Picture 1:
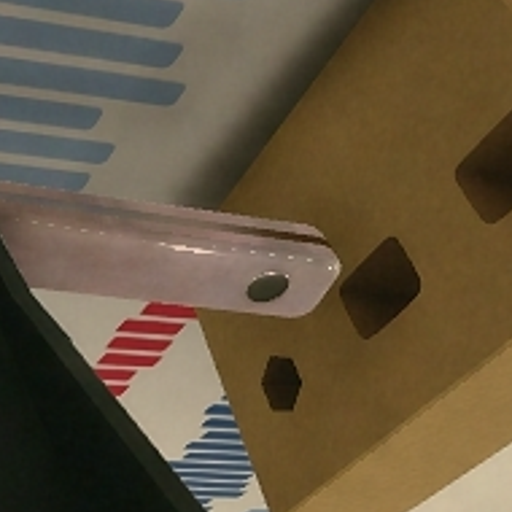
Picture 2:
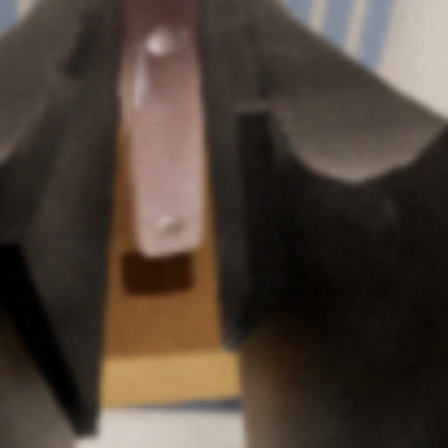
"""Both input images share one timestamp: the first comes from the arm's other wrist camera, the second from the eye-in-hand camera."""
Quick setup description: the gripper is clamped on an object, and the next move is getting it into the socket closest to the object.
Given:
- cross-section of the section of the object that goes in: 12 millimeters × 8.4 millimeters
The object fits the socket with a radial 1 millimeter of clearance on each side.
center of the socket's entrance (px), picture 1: x=378, y=288
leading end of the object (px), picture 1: x=325, y=275
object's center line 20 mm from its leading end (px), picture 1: x=199, y=259
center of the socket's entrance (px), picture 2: x=157, y=271
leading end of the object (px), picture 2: x=167, y=242
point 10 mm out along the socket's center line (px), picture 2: x=157, y=245
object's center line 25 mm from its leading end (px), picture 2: x=164, y=159
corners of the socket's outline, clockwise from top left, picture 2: x=119, y=251, x=191, y=245, x=197, y=291, x=123, y=297
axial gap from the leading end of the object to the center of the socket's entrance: 10 mm
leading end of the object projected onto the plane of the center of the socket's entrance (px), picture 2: x=167, y=270
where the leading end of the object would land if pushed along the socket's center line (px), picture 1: x=386, y=280
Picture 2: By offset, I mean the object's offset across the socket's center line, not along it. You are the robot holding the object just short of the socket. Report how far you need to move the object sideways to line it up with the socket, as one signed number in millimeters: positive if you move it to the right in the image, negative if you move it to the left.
-2 mm
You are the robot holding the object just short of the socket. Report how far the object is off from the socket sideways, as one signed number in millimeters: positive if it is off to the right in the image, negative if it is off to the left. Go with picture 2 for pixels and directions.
+2 mm
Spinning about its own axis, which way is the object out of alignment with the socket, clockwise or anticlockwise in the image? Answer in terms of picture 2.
It's out anticlockwise.
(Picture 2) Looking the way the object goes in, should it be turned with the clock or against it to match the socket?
With it
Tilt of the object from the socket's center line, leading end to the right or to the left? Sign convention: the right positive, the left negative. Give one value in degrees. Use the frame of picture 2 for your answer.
1
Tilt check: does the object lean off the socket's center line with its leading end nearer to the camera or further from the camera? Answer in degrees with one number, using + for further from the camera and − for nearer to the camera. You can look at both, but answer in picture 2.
-3
